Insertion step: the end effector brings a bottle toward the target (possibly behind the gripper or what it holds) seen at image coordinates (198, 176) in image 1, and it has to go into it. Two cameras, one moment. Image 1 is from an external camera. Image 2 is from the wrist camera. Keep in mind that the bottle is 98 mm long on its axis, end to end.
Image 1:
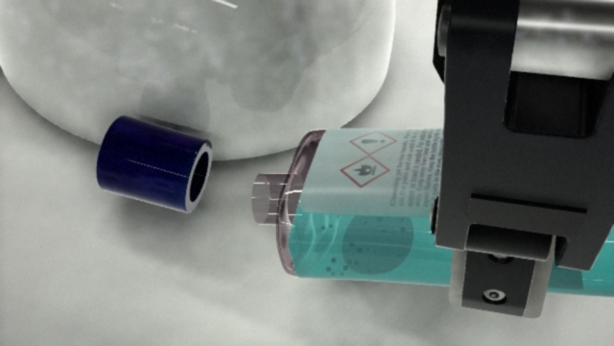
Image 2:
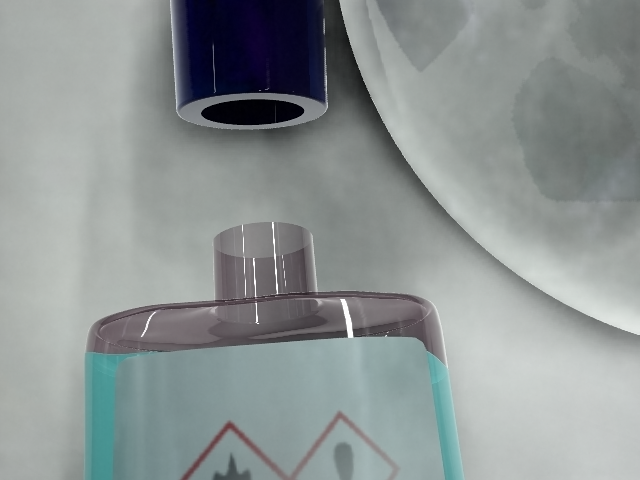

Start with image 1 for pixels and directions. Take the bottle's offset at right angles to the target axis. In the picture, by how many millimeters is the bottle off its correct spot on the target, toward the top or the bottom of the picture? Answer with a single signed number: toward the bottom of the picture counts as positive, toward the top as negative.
+1.6 mm
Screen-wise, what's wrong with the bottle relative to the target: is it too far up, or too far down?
It's too far down on the screen.
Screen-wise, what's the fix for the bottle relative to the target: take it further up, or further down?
Take it further up on the screen.
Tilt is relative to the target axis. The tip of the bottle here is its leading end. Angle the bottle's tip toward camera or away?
toward
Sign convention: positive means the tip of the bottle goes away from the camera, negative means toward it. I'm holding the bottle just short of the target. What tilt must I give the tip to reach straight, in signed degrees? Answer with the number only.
-13
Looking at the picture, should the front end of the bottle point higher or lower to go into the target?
higher
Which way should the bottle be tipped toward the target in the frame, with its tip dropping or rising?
rising
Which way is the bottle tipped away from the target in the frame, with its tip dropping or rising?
dropping
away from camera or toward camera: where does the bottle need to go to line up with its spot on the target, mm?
toward camera, 2.0 mm
